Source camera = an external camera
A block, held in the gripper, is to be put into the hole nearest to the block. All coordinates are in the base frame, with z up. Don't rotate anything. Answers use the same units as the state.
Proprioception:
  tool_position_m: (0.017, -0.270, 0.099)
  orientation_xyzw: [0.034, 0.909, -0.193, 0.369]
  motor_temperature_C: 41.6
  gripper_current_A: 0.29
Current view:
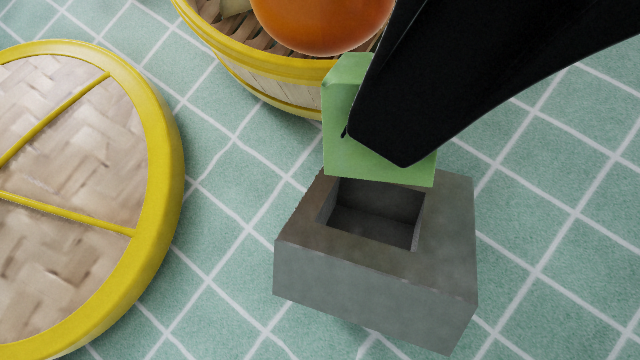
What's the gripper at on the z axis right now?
0.099
